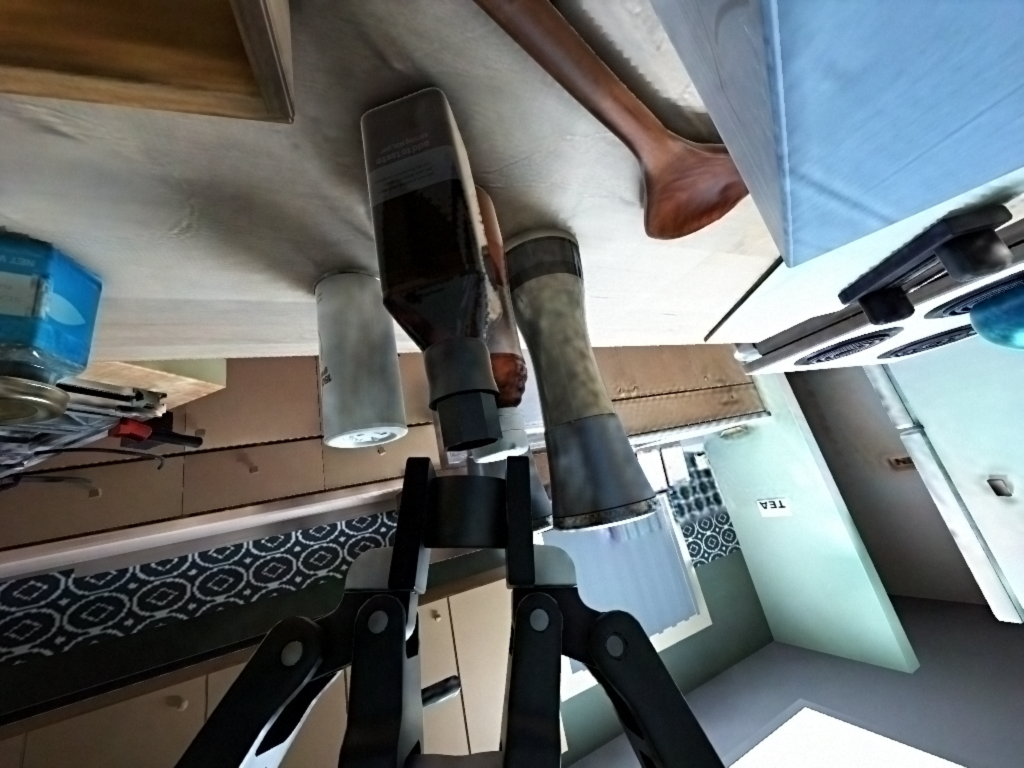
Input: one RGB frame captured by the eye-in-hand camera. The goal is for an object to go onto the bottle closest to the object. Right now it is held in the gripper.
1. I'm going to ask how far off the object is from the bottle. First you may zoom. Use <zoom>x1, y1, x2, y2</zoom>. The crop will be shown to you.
<zoom>340, 410, 540, 610</zoom>
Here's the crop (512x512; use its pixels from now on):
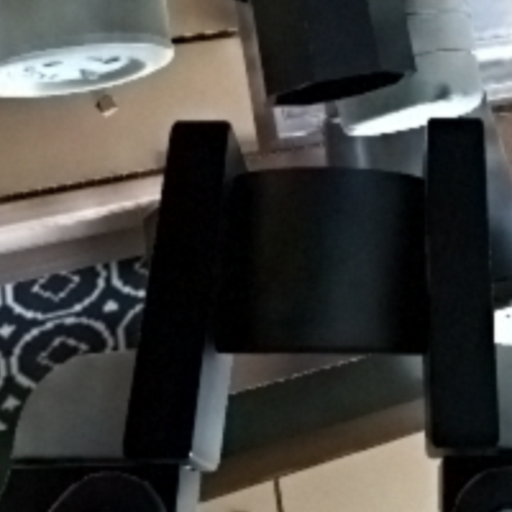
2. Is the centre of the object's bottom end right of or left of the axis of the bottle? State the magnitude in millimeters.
3 mm left
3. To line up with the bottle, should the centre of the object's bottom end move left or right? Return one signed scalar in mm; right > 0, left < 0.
3
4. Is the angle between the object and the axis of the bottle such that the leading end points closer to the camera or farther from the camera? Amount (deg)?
5.2° farther
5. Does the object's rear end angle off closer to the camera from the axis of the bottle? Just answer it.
yes
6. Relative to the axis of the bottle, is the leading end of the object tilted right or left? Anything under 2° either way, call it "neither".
right
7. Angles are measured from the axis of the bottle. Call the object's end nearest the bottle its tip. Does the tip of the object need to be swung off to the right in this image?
No.
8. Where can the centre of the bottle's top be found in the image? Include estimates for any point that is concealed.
(339, 89)
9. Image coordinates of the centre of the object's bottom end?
(333, 183)
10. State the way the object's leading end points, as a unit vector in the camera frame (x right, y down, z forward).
[0.01, -0.92, 0.40]
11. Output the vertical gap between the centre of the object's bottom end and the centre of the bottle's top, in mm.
12
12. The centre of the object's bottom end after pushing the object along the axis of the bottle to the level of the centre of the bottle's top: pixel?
(317, 91)
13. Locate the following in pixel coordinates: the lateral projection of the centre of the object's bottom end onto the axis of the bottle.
(355, 179)
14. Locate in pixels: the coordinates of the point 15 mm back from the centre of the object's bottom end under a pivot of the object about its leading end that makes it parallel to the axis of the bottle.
(354, 304)
